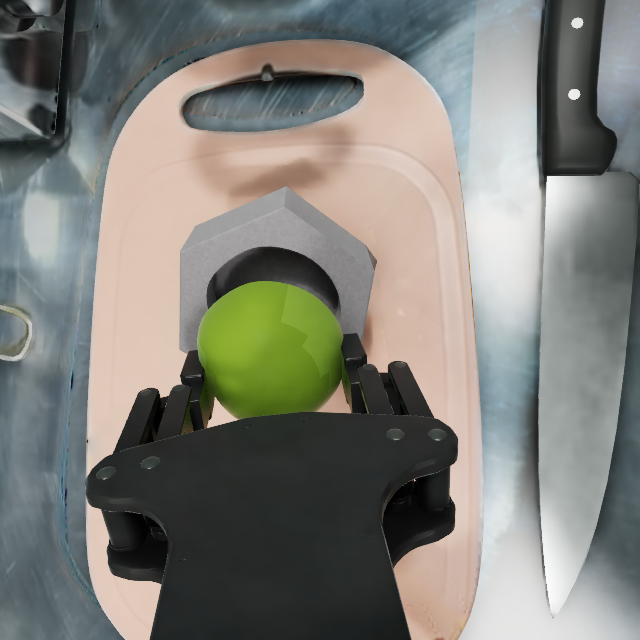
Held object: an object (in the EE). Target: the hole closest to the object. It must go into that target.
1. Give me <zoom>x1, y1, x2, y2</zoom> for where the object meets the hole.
<zoom>150, 210, 460, 520</zoom>
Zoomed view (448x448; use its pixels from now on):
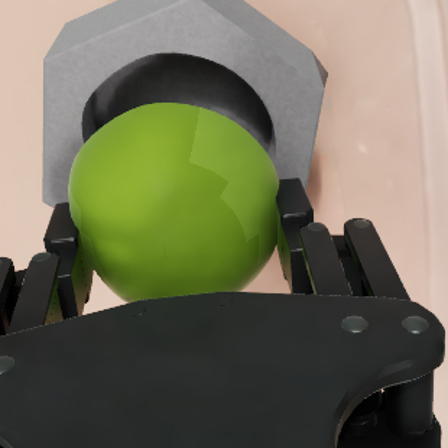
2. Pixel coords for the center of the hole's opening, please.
(179, 148)
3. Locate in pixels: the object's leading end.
(176, 203)
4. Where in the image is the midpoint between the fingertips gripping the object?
(182, 225)
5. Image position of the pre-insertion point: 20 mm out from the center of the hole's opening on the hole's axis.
(175, 182)
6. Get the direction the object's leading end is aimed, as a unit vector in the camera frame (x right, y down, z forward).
[-0.03, -0.43, 0.90]
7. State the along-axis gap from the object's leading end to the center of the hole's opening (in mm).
24.3 mm
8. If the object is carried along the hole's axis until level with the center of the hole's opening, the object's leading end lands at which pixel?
(180, 160)
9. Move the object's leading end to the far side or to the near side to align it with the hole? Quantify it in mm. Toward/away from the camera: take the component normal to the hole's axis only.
Near side, 3.7 mm
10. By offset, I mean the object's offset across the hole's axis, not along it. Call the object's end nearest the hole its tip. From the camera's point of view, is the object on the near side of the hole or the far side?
The far side.
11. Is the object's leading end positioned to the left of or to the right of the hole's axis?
Right
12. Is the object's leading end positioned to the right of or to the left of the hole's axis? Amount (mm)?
Right, 0.8 mm
